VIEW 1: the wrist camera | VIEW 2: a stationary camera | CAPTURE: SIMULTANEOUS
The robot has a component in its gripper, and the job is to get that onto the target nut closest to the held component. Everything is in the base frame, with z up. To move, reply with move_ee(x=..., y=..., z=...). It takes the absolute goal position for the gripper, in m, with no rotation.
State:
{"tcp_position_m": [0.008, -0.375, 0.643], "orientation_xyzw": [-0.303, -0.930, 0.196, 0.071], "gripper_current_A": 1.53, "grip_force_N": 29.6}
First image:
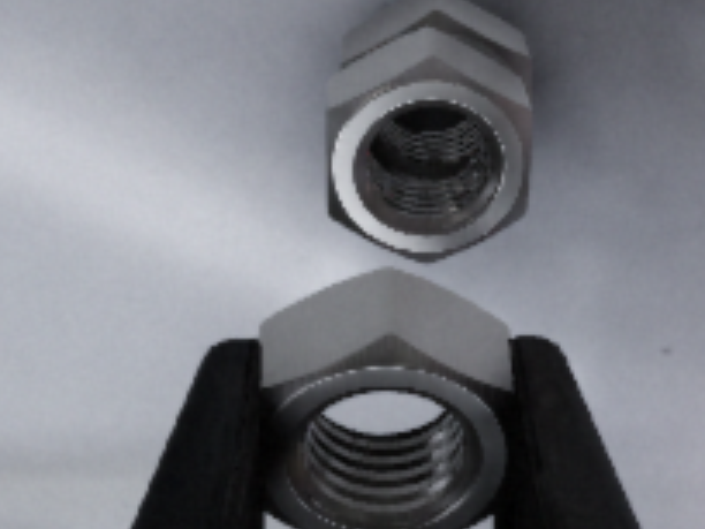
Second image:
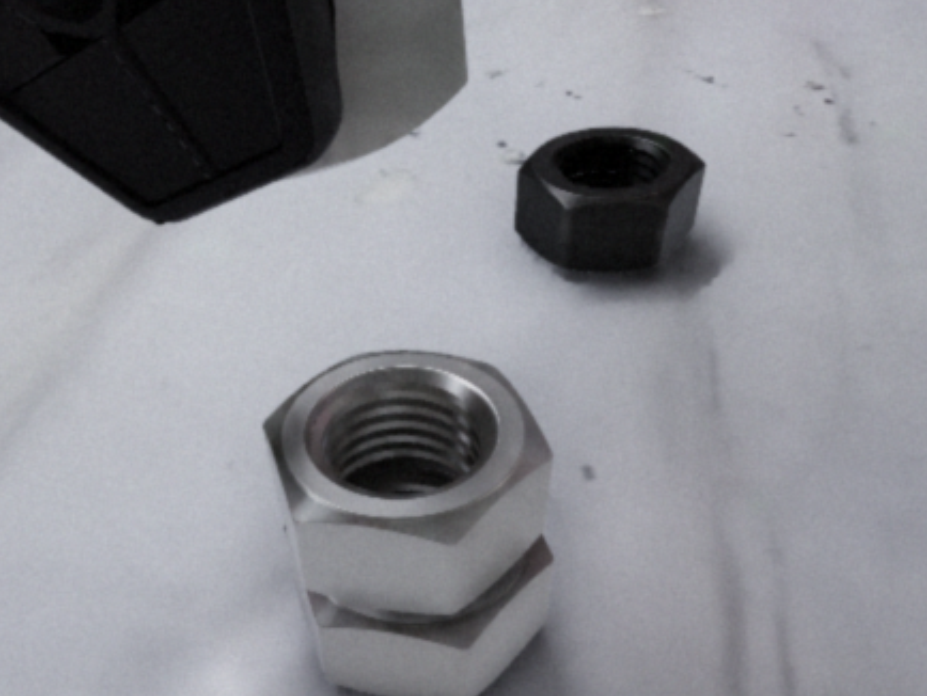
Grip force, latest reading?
29.6 N
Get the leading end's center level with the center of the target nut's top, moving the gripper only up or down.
move_ee(x=0.008, y=-0.375, z=0.617)
